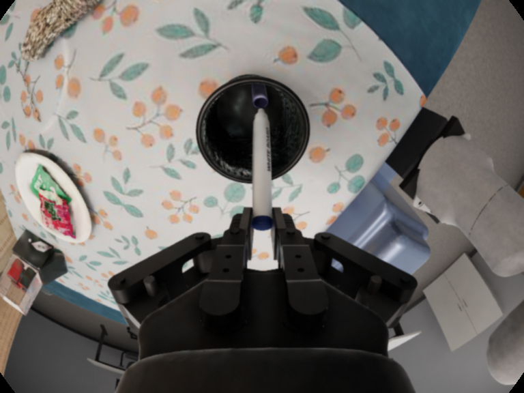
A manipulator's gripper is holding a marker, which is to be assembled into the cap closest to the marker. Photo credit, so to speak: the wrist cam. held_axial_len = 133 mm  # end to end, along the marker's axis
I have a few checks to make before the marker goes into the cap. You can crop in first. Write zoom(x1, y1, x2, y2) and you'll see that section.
zoom(190, 60, 290, 160)
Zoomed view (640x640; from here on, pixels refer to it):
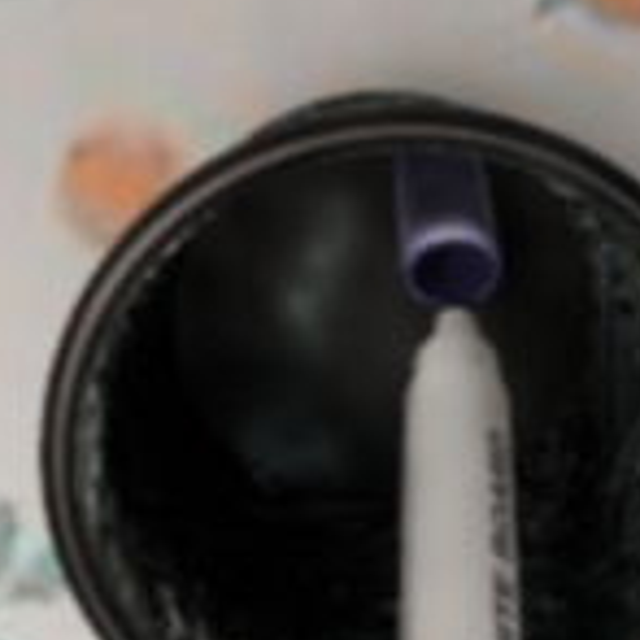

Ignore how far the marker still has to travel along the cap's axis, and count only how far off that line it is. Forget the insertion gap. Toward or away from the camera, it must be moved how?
Toward the camera

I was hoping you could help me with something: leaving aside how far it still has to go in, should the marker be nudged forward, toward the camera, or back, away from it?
forward

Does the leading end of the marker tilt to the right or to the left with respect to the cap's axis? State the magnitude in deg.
right, 4°

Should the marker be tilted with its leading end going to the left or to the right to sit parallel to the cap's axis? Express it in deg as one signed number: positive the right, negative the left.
-4

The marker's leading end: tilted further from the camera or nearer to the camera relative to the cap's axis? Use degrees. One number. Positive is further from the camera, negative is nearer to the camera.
9

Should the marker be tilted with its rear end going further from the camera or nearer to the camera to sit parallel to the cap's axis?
further
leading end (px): [455, 302]
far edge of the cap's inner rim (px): [456, 302]
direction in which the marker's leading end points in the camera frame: [-0.01, -0.86, 0.52]
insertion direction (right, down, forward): [-0.09, -0.92, 0.38]
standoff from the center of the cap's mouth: 0.0036 m
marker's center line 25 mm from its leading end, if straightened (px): [469, 414]
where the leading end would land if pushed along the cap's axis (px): [453, 287]
